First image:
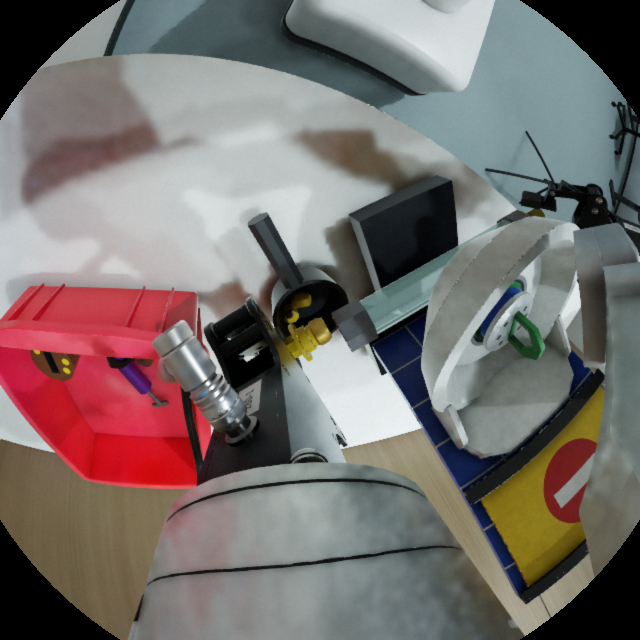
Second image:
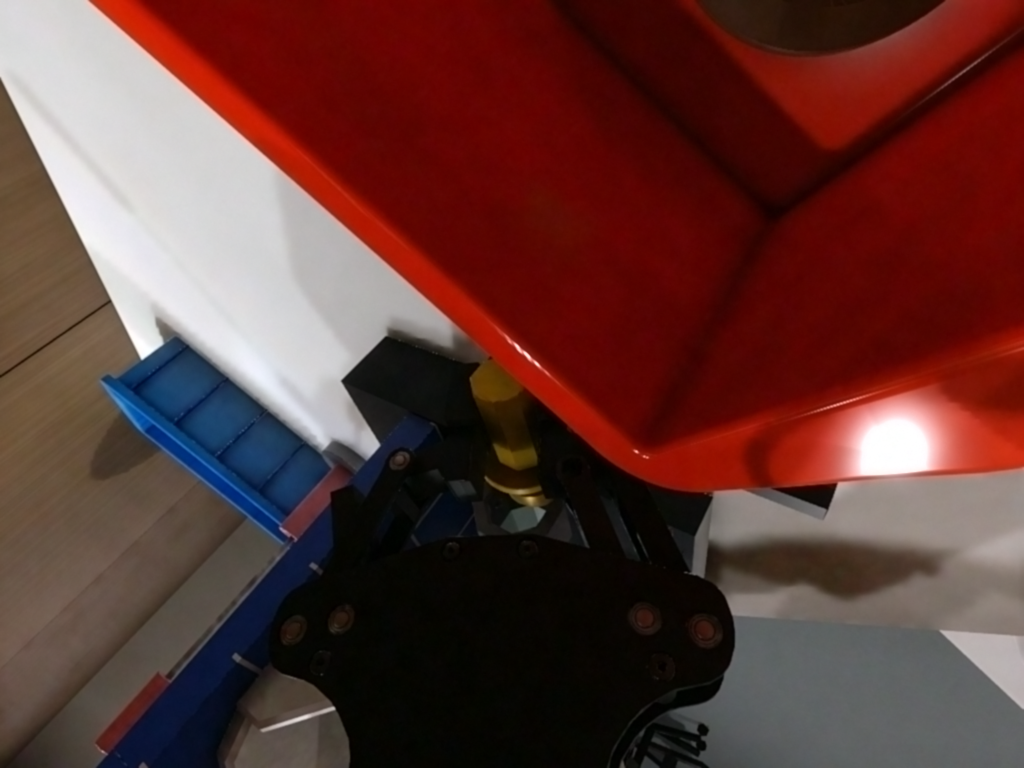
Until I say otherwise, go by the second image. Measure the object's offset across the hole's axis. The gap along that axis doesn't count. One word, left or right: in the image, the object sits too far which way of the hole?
right
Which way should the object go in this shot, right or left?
It should go left.
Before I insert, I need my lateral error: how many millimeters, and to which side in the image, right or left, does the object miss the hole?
7.8 mm, right
